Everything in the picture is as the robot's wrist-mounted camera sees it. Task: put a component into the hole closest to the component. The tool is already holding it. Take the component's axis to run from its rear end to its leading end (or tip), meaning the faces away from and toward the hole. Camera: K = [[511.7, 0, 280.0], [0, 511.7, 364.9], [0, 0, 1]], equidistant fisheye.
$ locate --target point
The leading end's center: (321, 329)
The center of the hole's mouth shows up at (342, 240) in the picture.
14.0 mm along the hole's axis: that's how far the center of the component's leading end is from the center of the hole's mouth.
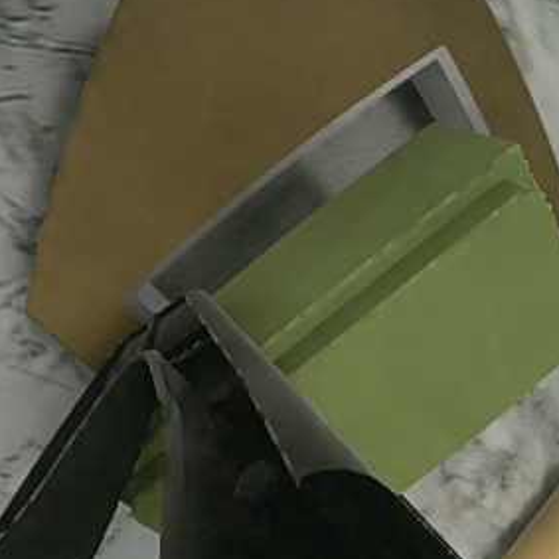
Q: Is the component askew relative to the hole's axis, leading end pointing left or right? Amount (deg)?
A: 0°
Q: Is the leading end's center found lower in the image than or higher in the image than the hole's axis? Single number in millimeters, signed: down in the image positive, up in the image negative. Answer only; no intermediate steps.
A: 9.2
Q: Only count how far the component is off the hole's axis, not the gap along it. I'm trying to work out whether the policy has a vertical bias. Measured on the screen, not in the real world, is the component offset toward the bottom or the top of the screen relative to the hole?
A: Bottom
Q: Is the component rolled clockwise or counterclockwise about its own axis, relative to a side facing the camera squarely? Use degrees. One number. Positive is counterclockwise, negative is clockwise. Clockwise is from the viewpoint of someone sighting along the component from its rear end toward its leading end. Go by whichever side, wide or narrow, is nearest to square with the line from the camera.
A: 3
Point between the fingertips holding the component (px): (249, 400)
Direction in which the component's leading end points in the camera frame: [-0.27, -0.51, 0.81]
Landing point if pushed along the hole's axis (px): (294, 294)
